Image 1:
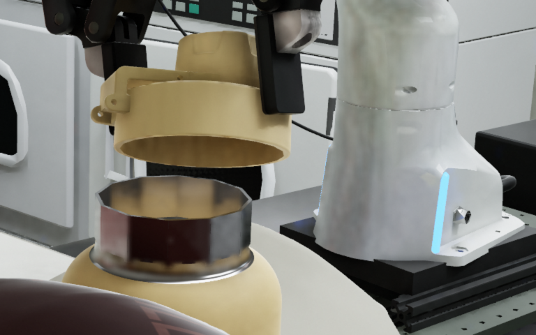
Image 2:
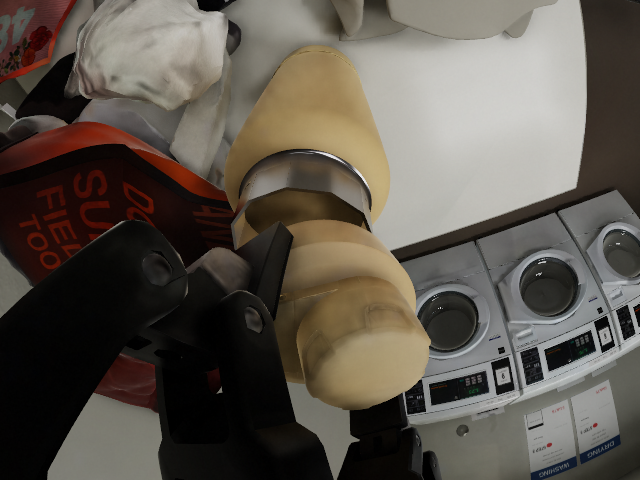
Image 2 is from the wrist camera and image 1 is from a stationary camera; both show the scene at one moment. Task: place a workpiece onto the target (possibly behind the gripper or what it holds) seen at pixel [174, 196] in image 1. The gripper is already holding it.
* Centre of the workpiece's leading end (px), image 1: (202, 152)
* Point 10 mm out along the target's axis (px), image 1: (174, 172)
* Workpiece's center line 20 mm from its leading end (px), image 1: (204, 102)
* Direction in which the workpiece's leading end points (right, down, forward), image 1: [-0.03, 0.98, -0.18]
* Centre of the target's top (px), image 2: (301, 244)
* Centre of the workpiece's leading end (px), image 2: (318, 296)
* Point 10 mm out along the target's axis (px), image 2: (300, 263)
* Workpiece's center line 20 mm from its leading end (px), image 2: (326, 328)
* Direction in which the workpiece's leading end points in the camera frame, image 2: [-0.14, -0.41, 0.90]
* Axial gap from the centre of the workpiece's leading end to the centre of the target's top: 20.4 mm
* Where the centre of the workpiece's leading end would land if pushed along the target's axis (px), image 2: (319, 258)
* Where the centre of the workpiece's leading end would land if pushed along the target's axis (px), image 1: (200, 201)
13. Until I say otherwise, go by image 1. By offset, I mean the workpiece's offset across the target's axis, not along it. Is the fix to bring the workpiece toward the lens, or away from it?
Away from the lens, 6.2 mm.
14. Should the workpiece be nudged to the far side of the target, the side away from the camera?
Yes
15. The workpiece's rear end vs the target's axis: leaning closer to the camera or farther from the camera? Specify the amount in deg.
26° farther
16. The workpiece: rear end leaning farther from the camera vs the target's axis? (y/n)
Yes
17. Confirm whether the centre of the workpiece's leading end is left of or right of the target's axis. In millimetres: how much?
10.6 mm right
